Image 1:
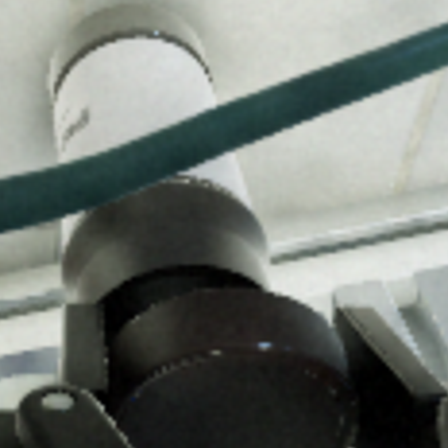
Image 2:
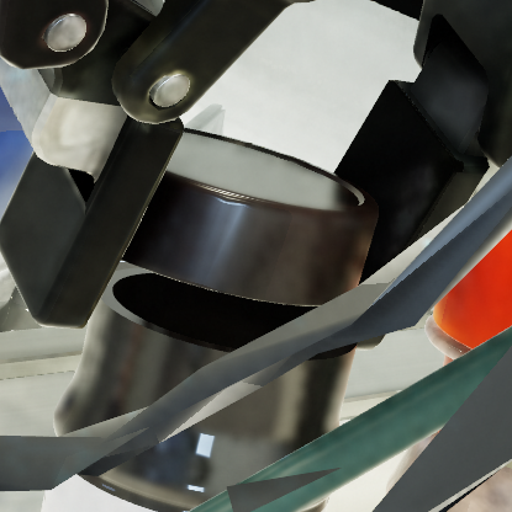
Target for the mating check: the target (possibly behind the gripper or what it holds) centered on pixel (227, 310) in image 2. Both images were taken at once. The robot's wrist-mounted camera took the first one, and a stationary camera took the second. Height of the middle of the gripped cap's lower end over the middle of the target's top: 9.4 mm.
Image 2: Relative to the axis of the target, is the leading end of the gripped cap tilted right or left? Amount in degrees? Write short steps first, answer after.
Leading end at [207, 252]
10 mm back along its center line: [225, 188]
If it were straight, that would be at [221, 188]
The difference has a component of 4.4 px right
At about 6.86 px/mm, that's 4.4 / 6.86 = 0.6 mm
Its back end leans asin(0.6 / 10) = 3° that way, so its leading end points left
So: Left, 3°
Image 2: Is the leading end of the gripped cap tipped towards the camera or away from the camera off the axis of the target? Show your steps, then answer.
Leading end at [207, 252]
10 mm back along its center line: [225, 188]
If it were straight, that would be at [221, 188]
The difference has a component of 0.7 px away from the camera
At about 1.59 px/mm, that's 0.7 / 1.59 = 0.4 mm
Its back end leans asin(0.4 / 10) = 2° that way, so its leading end points towards the camera
So: Towards
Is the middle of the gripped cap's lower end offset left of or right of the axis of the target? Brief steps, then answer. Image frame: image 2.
Leading end at [207, 252], target at [227, 310]
Gap along the axis ≈ 9.4 mm
Pushed straight on, it lands at [195, 312]
Its miss has a component of 31.0 px left
Scale that way ≈ 6.72 px/mm
Offset = 31.0 / 6.72 = 4.6 mm
So: Left
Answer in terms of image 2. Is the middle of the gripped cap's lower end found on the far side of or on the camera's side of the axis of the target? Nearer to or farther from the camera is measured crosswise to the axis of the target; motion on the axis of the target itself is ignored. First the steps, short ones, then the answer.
Image 2: leading end at [207, 252], target at [227, 310]
Image 1: leading end at [221, 373], target at [179, 341]
Let g be the gap along the axis, d the offset away from image 2's camera, and s the offset to the right in image 2
s ≈ -4.6 mm
In image 2 it looks 7.7 mm out along the axis: 0.96 g + 0.28 d = 7.7
In image 1 it looks 6.4 mm across the axis (right is positive): -0.75 d - 0.66 s = 6.4
Solving: g = 9.3 mm, d = -4.5 mm
So: Camera's side
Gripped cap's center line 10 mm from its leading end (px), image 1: [227, 417]
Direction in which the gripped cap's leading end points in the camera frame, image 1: [0.02, -0.65, 0.76]
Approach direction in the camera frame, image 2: [-0.20, 0.95, 0.26]
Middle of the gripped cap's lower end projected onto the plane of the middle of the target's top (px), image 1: [212, 336]
